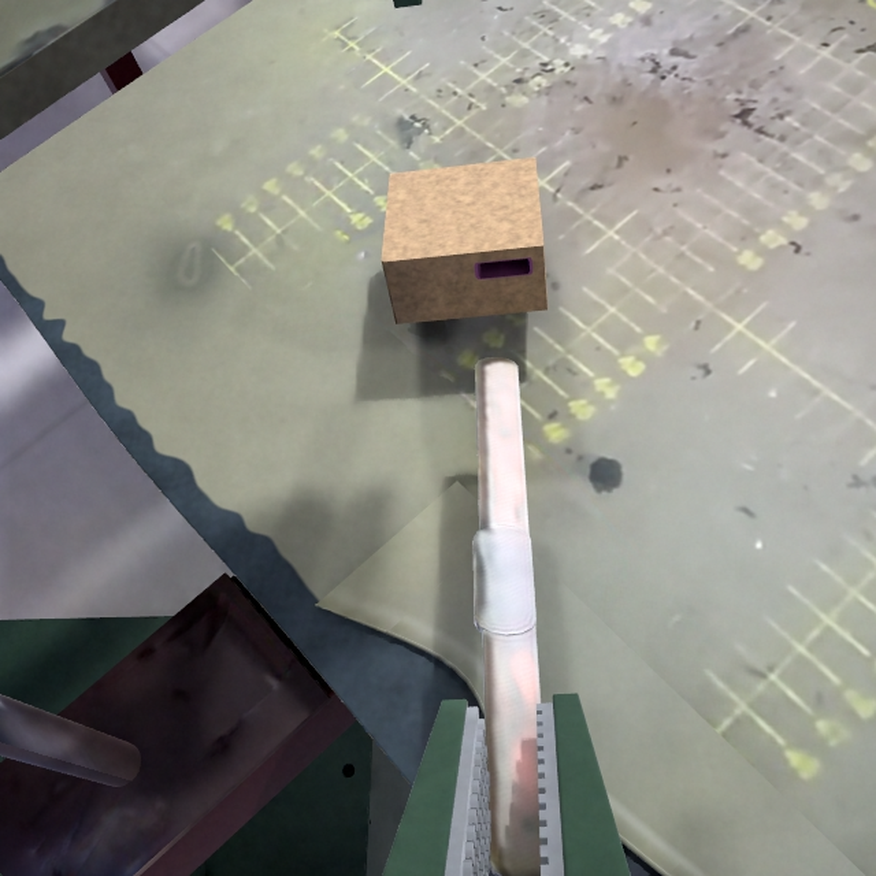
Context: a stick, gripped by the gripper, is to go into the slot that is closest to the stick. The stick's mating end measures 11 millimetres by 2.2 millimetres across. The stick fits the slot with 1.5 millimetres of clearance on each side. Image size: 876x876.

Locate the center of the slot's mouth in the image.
(503, 268)
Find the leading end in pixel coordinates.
(495, 359)
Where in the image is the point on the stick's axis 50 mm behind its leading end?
(503, 519)
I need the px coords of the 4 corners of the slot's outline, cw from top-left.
(476, 263), (528, 258), (530, 273), (478, 278)
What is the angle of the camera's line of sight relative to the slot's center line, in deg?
38°
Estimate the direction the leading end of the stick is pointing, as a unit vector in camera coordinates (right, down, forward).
[0.01, -0.77, 0.63]
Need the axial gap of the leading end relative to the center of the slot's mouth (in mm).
25.1 mm
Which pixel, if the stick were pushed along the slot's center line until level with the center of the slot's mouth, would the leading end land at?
(493, 297)
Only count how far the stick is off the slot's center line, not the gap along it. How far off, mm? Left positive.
3.0 mm
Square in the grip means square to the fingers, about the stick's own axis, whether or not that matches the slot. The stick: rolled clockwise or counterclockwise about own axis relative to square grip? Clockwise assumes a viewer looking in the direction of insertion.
Clockwise
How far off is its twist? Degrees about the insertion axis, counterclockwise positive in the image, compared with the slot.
-10
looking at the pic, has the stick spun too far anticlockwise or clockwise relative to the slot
clockwise
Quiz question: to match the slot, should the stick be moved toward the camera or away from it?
Toward it
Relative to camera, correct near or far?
Near
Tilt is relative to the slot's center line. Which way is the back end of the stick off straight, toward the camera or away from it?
Away from the camera, by 3°.
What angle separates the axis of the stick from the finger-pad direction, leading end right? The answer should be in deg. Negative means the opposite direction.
0
